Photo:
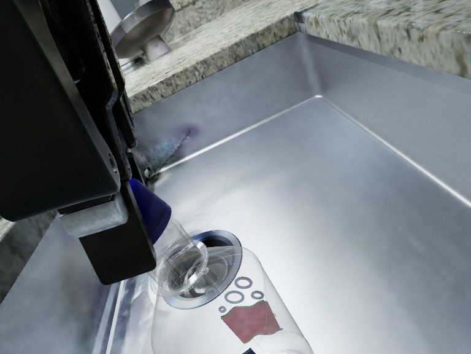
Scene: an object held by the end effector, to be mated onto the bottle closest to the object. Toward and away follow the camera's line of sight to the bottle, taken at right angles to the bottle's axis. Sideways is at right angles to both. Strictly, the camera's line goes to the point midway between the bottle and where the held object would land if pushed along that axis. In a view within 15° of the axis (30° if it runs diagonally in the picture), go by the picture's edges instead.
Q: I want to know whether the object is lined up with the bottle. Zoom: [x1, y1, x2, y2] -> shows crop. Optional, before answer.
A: [80, 180, 180, 280]
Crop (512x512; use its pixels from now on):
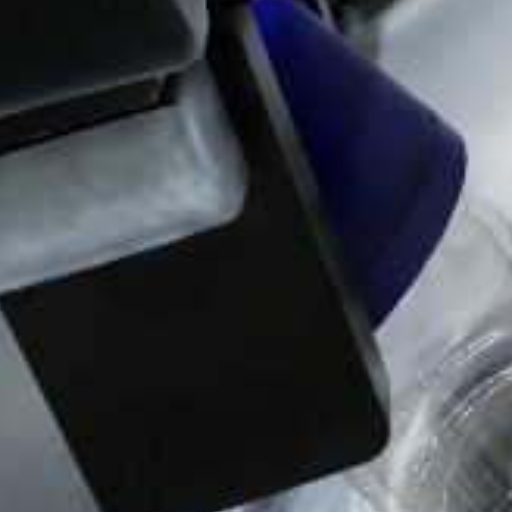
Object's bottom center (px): (341, 269)
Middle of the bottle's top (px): (387, 300)
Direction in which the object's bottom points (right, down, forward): [0.62, 0.65, 0.43]
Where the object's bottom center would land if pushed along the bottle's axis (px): (368, 301)
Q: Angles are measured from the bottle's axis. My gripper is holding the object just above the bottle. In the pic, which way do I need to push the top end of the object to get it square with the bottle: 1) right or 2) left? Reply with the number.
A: 1
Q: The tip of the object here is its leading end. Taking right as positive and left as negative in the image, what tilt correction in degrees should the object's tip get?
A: -11°
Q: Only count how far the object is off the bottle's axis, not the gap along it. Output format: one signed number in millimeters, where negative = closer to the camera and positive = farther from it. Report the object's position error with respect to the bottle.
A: 2.0
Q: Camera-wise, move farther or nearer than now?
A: Nearer
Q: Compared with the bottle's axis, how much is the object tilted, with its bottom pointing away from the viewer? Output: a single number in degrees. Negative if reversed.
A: -10
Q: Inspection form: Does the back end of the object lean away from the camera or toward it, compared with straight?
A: The back end leans 10° away from the camera.
